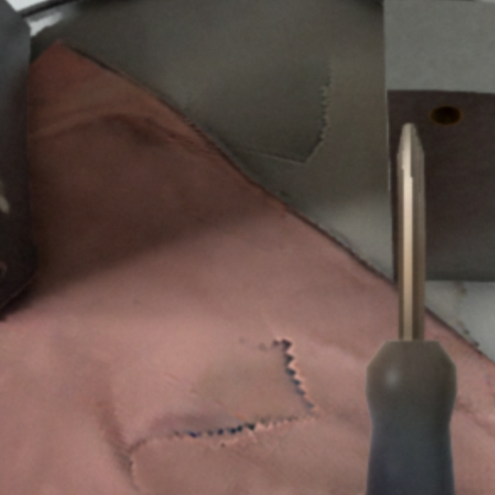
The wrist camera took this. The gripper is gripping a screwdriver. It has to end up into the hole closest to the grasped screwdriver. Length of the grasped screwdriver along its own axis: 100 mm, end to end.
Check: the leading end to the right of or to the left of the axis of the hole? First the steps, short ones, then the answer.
Leading end at [409, 123], hole at [446, 115]
Gap along the axis ≈ 1.8 mm
Pushed straight in, it lands at [409, 116]
Its miss has a component of 36.5 px left
Scale that way ≈ 6.61 px/mm
Offset = 36.5 / 6.61 = 5.5 mm
Answer: Left
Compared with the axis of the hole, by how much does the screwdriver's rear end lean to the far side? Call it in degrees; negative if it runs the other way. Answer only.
+20
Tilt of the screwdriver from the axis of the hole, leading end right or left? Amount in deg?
Right, 2°
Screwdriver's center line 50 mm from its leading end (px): [413, 427]
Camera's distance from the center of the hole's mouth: 8.8 cm
